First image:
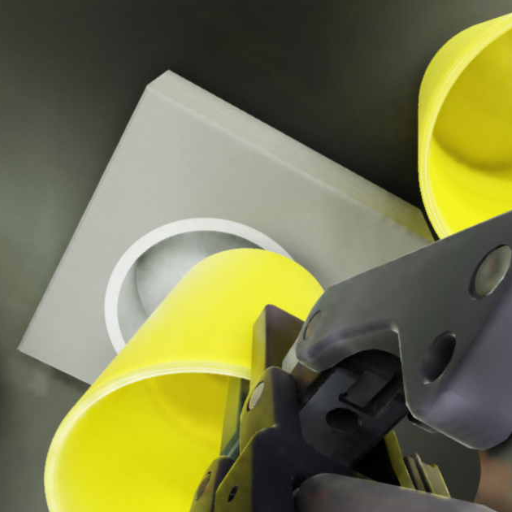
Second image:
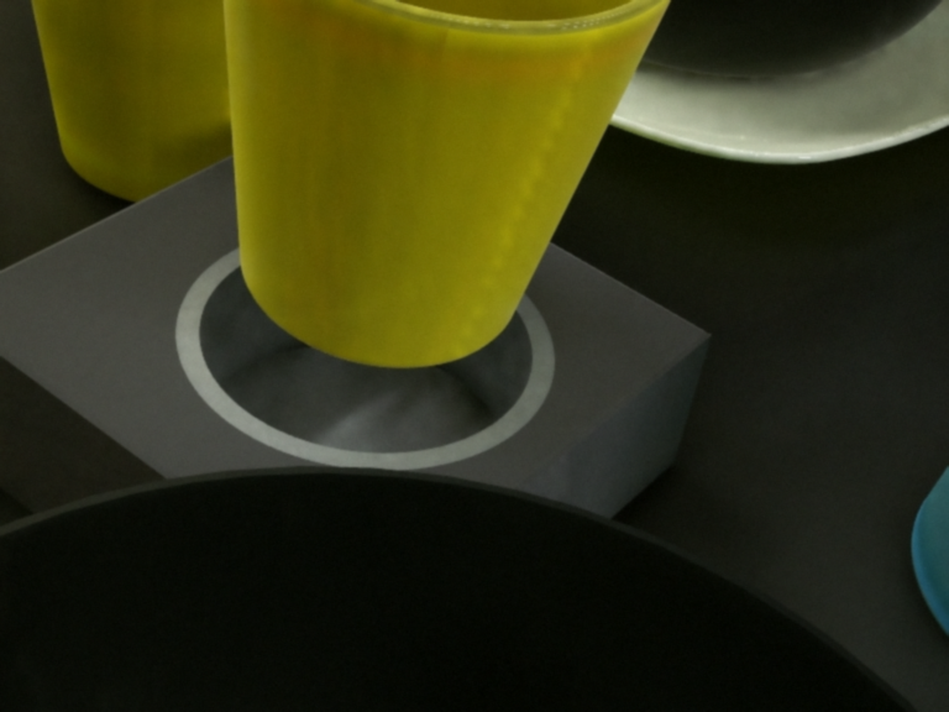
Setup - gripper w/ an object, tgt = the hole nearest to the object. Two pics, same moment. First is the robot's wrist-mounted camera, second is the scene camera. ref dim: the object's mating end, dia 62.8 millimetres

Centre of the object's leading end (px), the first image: [251, 319]
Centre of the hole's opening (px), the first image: [209, 317]
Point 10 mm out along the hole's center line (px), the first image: [205, 331]
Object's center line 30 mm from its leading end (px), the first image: [239, 371]
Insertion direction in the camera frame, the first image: [0.02, -0.32, 0.95]
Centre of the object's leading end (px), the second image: [379, 274]
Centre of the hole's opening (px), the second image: [367, 337]
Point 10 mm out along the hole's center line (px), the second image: [372, 296]
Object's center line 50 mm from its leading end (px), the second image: [422, 62]
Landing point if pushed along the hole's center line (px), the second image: [378, 290]
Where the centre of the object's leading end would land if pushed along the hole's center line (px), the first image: [252, 314]
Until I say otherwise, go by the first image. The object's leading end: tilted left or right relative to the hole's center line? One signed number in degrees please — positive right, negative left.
2
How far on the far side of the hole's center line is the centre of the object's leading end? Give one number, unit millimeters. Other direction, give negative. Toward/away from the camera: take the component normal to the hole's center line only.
-4.6
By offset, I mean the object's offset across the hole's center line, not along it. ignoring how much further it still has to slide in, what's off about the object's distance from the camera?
it's too close
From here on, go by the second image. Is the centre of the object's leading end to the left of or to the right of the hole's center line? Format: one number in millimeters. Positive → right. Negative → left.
0.8
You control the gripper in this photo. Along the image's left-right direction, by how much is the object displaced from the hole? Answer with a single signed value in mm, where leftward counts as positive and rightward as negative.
-0.8 mm
